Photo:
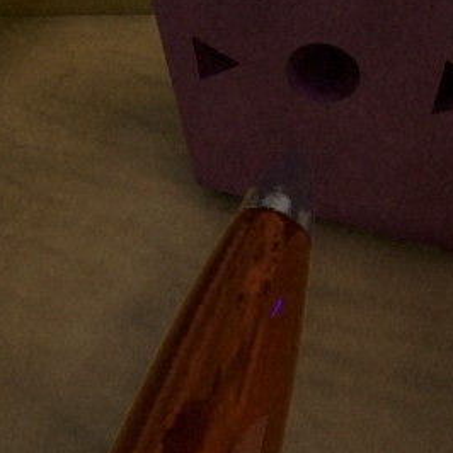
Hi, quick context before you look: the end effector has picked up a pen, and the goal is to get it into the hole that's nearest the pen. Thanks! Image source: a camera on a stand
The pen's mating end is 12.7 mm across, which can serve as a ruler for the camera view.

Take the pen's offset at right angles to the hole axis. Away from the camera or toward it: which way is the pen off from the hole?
toward

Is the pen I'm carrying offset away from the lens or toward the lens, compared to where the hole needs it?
It's offset toward the lens.

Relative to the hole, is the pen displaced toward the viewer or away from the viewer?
Toward the viewer

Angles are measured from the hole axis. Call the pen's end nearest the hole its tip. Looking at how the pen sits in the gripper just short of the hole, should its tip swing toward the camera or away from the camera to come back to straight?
Its tip should swing 6.2° toward the camera.

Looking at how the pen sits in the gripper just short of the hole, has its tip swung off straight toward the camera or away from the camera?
Its tip has swung 6.2° away from the camera.

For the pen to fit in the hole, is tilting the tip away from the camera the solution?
No

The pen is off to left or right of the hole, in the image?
Right

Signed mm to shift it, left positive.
0.9 mm

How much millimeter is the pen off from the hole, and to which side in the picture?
0.9 mm to the right
